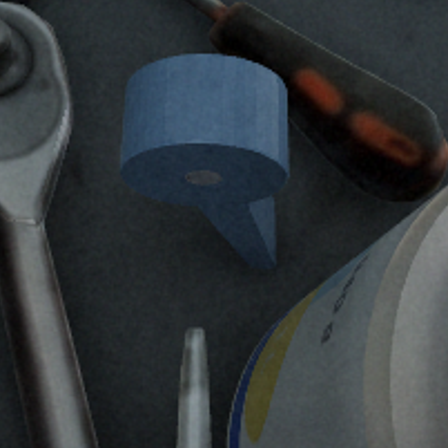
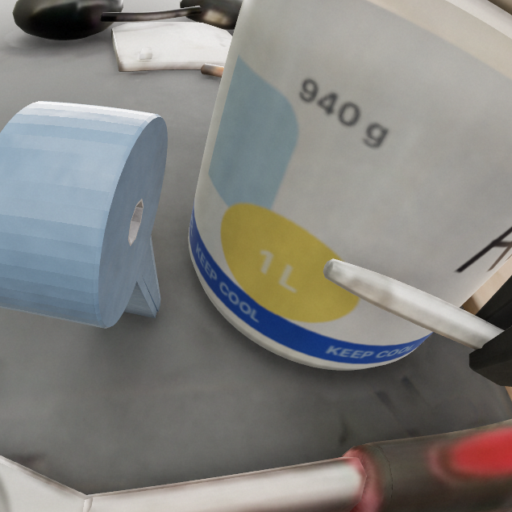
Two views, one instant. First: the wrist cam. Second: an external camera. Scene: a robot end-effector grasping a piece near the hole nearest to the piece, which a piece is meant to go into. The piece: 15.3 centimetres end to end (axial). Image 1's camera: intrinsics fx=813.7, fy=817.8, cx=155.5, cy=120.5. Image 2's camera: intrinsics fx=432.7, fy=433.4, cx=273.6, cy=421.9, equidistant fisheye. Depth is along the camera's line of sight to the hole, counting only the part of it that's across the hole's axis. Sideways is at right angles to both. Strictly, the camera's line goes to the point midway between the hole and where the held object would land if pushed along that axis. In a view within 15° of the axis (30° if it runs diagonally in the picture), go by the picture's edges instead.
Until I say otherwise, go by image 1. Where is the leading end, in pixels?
(195, 327)

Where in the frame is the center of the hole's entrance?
(203, 177)

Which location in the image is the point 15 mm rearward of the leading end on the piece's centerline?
(194, 402)

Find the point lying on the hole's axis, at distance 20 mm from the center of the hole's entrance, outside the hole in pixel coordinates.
(201, 262)

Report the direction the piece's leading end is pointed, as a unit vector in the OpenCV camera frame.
[0.03, -0.96, 0.29]

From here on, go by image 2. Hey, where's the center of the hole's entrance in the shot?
(135, 222)

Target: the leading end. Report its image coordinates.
(326, 267)

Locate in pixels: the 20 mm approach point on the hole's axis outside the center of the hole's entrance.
(245, 247)

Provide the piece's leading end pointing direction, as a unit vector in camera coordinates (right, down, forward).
[-0.91, -0.22, -0.36]

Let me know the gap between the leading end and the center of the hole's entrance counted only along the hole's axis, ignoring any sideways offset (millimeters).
35 mm

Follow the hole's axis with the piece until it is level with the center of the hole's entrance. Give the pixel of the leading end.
(134, 218)

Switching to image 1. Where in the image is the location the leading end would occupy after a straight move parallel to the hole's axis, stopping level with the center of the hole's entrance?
(200, 174)

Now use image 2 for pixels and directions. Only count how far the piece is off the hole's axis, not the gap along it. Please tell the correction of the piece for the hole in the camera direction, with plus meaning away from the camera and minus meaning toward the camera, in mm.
+2 mm

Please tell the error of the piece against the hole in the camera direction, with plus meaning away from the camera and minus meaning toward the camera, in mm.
-2 mm

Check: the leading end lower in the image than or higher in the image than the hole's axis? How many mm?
higher, 1 mm

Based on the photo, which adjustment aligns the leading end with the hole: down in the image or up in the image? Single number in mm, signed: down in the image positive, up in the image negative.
1

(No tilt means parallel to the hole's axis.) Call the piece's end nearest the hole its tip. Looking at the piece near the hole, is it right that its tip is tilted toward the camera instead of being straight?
Yes

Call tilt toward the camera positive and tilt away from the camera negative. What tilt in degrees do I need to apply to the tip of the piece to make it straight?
-8°

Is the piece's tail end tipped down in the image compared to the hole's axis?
yes

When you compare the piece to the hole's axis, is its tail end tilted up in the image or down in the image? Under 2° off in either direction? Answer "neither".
down
